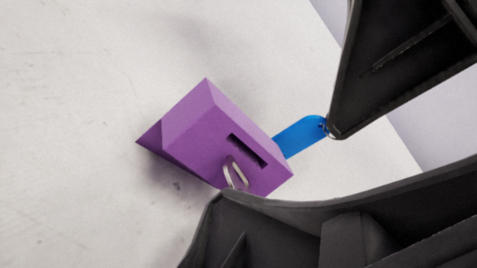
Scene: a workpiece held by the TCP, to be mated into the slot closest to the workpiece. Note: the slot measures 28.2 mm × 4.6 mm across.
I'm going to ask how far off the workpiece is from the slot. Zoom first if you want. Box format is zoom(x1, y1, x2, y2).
zoom(180, 120, 280, 220)
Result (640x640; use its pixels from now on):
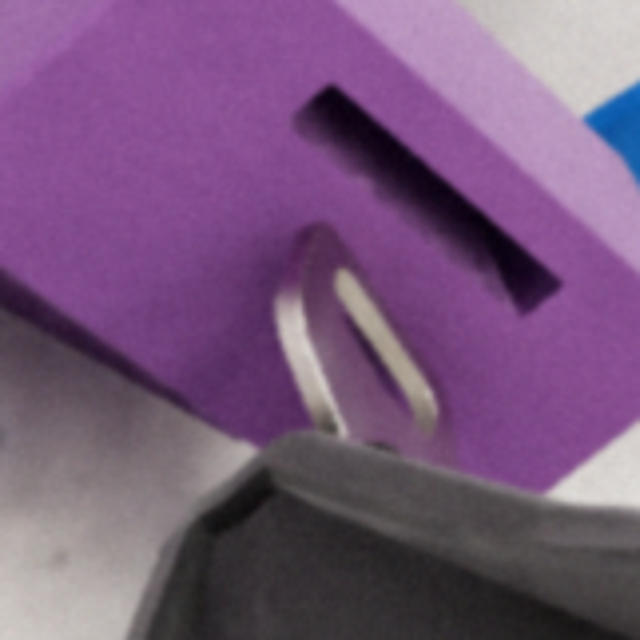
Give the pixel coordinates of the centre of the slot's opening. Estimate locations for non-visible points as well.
(431, 206)
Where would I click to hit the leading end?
(378, 308)
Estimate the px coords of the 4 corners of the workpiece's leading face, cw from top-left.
(300, 217), (323, 208), (451, 394), (429, 403)
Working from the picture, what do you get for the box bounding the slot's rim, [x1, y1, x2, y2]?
[284, 81, 565, 320]
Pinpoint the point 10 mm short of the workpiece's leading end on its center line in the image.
(375, 397)
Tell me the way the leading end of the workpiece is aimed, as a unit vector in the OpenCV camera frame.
[0.02, -0.56, 0.83]
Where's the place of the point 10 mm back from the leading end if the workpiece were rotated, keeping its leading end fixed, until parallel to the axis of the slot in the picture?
(407, 394)
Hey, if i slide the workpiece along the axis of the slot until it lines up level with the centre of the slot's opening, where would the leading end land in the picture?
(374, 298)
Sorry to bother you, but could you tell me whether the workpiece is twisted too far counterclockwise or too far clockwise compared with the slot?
Clockwise
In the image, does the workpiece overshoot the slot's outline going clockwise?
Yes.
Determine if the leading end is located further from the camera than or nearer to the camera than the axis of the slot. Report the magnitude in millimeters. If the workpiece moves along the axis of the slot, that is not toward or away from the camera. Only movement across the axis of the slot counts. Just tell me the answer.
Further, 6.5 mm
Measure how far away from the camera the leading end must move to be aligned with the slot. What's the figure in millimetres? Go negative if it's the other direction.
-6.5
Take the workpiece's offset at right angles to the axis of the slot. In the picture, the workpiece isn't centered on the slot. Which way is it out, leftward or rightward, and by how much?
Leftward, 6.4 mm
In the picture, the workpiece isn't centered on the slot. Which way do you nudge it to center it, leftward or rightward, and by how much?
Rightward, 6.4 mm
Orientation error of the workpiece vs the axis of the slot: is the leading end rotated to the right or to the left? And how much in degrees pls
Right, 13°
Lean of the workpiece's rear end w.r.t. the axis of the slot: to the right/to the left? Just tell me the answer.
Left
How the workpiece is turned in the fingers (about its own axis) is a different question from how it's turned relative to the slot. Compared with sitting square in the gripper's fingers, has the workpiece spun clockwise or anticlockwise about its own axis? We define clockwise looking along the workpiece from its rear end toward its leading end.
Clockwise
